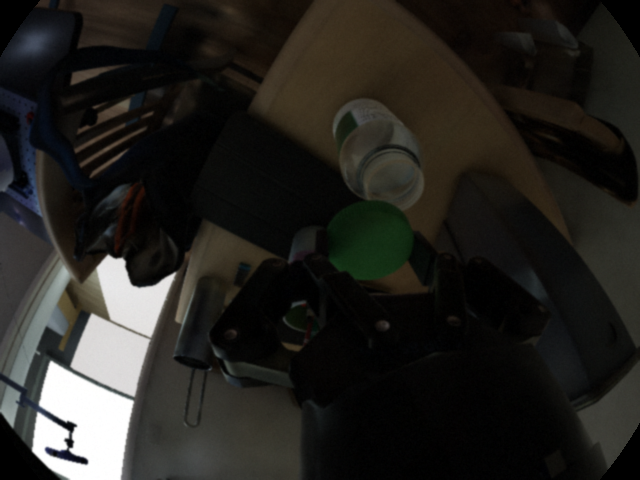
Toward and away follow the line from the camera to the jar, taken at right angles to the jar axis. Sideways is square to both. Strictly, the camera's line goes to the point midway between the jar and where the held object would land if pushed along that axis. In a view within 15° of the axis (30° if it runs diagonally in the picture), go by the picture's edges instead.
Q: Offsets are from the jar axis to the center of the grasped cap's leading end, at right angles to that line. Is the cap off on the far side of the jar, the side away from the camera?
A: Yes

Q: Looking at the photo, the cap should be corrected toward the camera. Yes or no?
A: Yes

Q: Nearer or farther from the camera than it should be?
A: farther

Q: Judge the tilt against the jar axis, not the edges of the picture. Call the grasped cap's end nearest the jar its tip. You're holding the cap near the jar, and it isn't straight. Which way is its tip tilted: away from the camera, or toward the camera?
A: away

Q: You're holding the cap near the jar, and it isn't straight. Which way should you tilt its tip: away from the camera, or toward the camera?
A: toward

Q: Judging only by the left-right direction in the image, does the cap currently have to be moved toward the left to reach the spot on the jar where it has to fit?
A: No

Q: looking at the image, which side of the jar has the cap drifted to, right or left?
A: left

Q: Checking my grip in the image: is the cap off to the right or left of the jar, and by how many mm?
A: Left, 31.0 mm
